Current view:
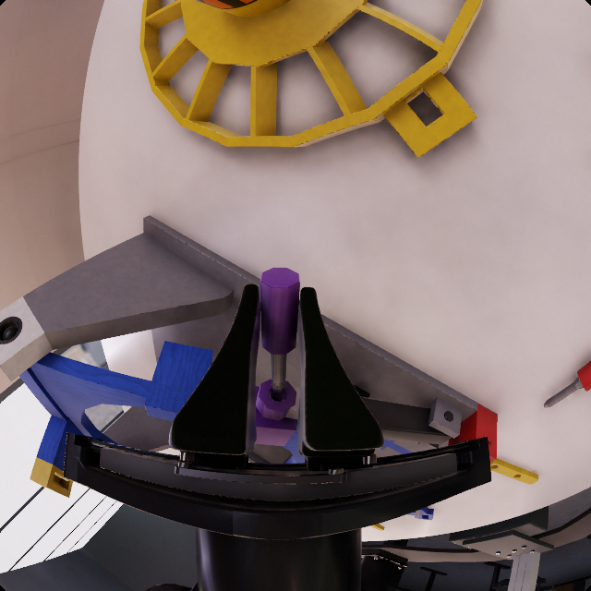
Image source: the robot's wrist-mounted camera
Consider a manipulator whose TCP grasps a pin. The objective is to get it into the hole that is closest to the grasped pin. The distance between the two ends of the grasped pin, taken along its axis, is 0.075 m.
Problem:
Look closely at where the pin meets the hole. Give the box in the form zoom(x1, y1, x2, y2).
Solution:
zoom(240, 350, 340, 450)
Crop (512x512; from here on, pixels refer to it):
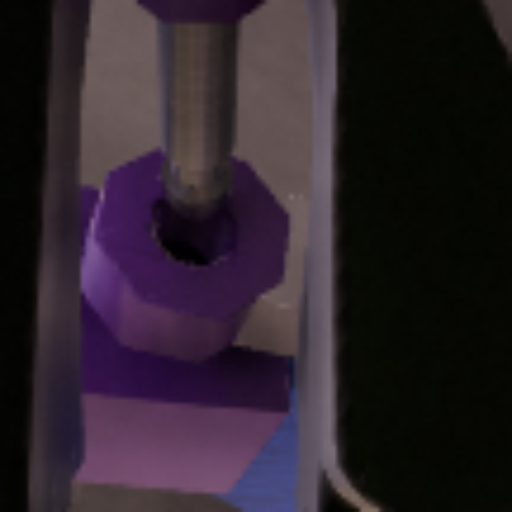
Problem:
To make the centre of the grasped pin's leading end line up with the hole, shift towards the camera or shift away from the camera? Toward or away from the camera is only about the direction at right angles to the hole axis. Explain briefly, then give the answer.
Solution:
Leading end at (196, 206), hole at (195, 229)
Gap along the axis ≈ 2.0 mm
Pushed straight in, it lands at (193, 215)
Its miss has a component of 11.5 px away from the camera
Scale that way ≈ 7.28 px/mm
Offset = 11.5 / 7.28 = 1.6 mm
So: towards
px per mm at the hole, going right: 8.9
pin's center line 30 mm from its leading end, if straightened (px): (263, 48)
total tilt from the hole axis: 13 degrees
